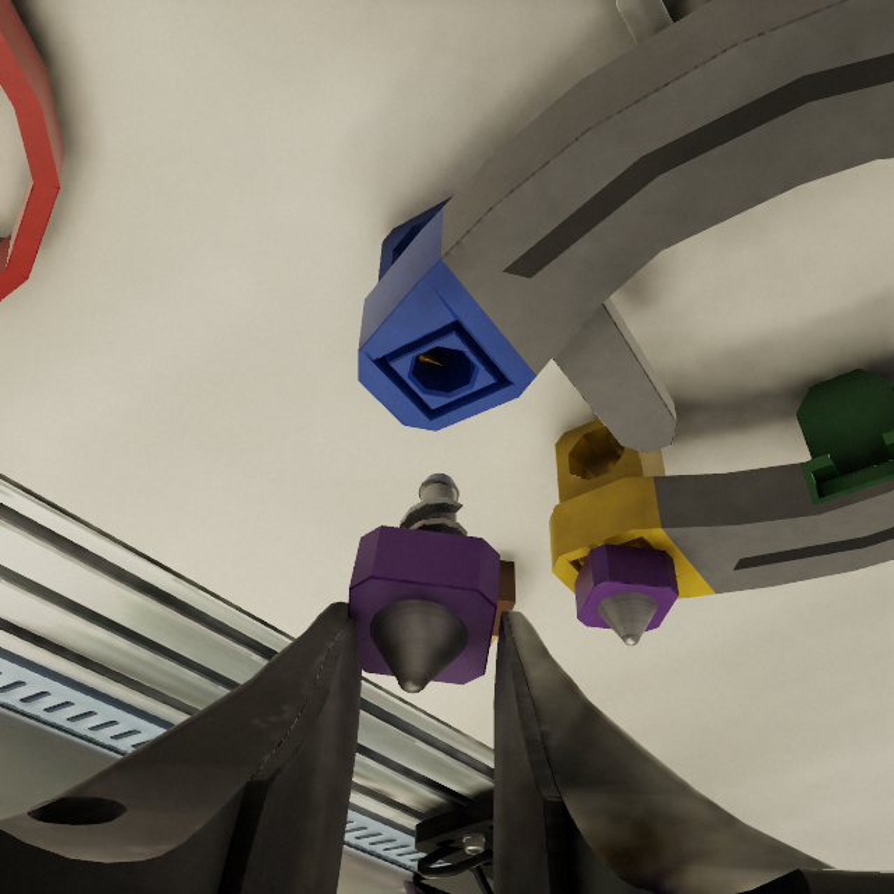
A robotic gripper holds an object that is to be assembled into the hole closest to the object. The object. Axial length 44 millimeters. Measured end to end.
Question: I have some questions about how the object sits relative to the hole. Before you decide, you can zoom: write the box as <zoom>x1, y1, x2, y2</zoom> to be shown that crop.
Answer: <zoom>240, 220, 710, 690</zoom>
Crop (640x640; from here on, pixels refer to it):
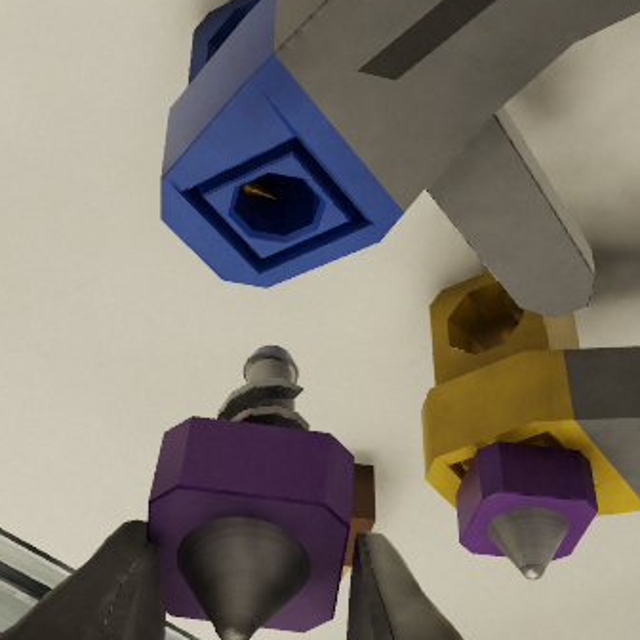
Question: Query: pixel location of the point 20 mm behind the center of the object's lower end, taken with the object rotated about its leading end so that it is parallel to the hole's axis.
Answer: (268, 491)
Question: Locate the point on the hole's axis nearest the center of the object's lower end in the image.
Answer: (271, 374)
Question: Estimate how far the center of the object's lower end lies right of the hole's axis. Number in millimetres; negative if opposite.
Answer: 0
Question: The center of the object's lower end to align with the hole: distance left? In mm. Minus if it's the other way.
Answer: 0
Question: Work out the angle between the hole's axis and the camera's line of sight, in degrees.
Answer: 44.1°
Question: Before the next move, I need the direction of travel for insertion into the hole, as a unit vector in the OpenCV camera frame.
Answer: [0.02, -0.75, 0.66]
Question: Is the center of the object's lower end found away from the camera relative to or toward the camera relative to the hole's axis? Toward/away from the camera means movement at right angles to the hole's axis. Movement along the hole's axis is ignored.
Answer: toward
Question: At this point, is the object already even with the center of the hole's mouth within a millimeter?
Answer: no
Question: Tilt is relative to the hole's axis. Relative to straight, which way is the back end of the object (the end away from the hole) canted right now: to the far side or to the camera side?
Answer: Camera side
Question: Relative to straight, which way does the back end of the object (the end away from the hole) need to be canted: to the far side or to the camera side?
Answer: Far side
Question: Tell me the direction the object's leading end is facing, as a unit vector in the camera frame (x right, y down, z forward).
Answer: [0.08, -0.61, 0.79]
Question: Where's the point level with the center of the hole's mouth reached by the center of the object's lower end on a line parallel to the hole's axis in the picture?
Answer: (278, 193)
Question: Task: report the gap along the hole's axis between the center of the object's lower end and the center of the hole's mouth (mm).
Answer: 31 mm
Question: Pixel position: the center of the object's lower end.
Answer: (272, 359)
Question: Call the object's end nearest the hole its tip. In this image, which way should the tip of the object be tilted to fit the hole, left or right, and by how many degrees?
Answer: Left, 4.0 degrees
